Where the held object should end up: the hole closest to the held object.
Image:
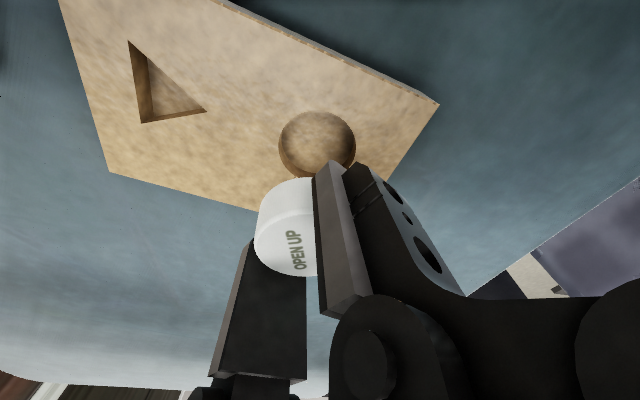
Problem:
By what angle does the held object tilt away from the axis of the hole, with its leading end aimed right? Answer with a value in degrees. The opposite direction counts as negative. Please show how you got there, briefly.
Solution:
Leading end at x=307, y=215
10 mm back along its center line: x=308, y=239
If it were straight, that would be at x=305, y=238
The difference has a component of 2.7 px right
At about 3.37 px/mm, that's 2.7 / 3.37 = 0.8 mm
Its tail end leans asin(0.8 / 10) = 5° that way, so its leading end points left
Answer: -5

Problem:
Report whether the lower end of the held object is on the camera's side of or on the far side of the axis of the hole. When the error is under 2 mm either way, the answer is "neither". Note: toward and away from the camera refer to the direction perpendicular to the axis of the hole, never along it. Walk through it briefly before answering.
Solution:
Leading end at x=307, y=215, hole at x=317, y=150
Gap along the axis ≈ 32.3 mm
Pushed straight in, it lands at x=311, y=165
Its miss has a component of 15.4 px away from the camera
Scale that way ≈ 2.04 px/mm
Offset = 15.4 / 2.04 = 7.5 mm
Answer: Far side
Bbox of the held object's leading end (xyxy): [259, 176, 353, 244]
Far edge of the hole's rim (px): x=314, y=182
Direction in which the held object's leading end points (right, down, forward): [-0.07, -0.65, 0.76]
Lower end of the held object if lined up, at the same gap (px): x=314, y=198
